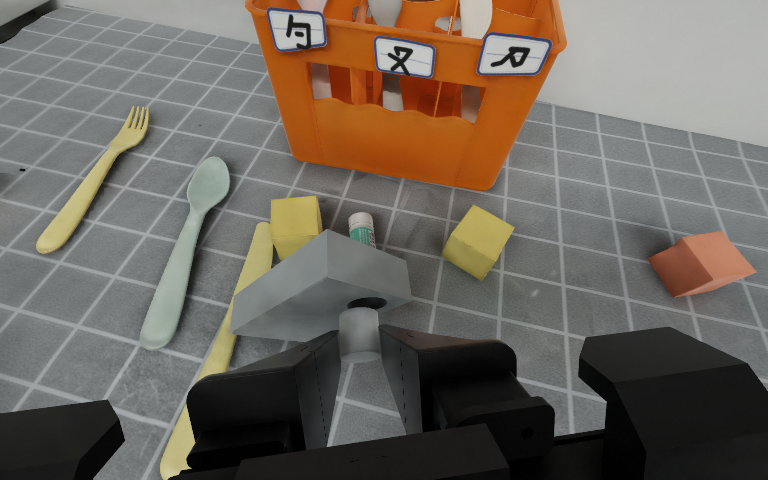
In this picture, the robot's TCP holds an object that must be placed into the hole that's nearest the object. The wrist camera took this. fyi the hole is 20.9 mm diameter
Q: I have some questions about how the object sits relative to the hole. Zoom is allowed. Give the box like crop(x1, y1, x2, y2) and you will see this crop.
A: crop(300, 280, 410, 390)
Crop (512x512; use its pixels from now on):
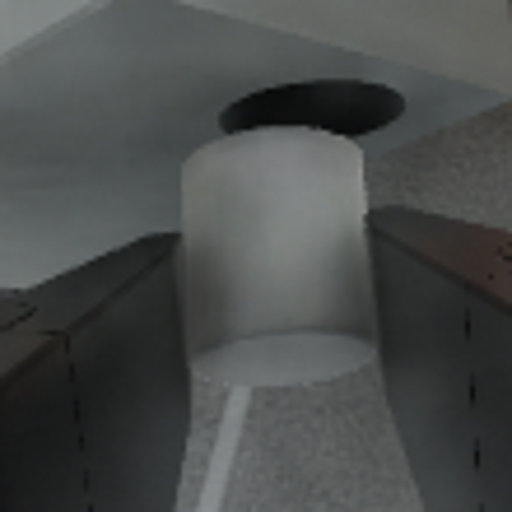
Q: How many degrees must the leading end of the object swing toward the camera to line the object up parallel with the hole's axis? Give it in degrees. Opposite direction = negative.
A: +6
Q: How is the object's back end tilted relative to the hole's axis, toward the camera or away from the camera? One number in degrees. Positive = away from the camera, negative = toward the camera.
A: -6
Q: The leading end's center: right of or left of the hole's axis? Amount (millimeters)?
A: 4.8 mm left
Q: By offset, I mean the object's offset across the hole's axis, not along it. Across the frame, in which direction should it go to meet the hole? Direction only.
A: right
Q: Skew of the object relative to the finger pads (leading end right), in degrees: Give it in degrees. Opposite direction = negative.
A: +2
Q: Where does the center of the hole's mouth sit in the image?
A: (312, 114)
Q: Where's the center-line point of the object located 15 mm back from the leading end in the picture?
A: (278, 300)
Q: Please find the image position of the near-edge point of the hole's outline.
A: (311, 80)
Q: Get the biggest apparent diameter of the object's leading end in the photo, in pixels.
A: 179
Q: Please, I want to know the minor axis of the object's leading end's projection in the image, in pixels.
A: 71
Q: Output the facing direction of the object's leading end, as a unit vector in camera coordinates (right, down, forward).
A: [-0.09, -0.80, 0.59]
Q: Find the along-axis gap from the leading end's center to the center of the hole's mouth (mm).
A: 5.1
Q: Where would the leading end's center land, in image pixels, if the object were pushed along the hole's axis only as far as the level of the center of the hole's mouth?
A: (269, 118)
